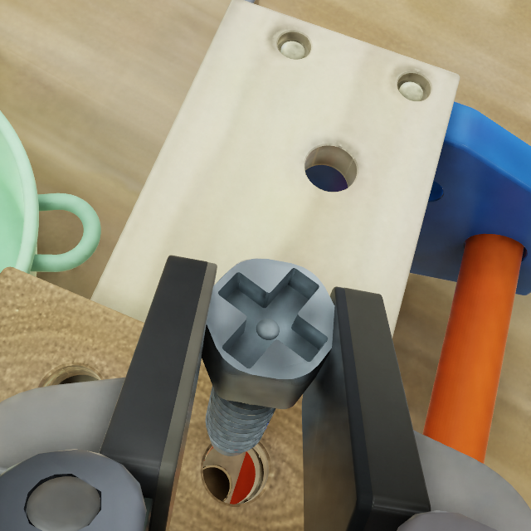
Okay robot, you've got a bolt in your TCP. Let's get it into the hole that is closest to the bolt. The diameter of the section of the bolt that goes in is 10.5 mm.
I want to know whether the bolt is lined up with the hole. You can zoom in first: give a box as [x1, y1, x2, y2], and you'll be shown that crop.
[110, 301, 340, 531]
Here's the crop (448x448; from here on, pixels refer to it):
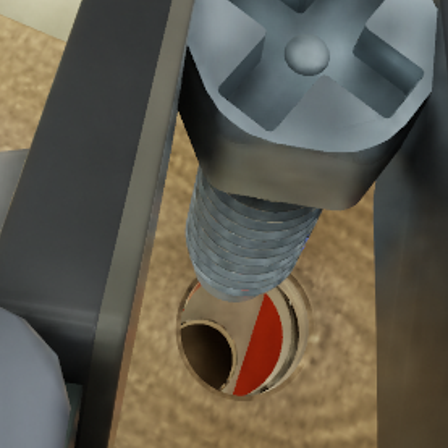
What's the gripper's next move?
Tilt the bolt's tail end 2.3 deg to the left and 9.8 deg toward the bottom of the picture, pivoting on its leading end. Move the bolt 1.5 mm to the right and 5.9 mm toward the bottom of the picture. Then push it straight in.
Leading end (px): (234,262)
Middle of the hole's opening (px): (245,326)
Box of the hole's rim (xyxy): [180, 260, 309, 395]
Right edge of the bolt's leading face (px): (275,263)
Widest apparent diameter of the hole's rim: 135 px
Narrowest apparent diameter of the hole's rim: 128 px
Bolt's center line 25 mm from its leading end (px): (265,174)
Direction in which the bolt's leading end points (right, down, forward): [-0.15, 0.52, 0.84]
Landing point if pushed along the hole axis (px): (231,267)
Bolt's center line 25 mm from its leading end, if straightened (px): (252,225)
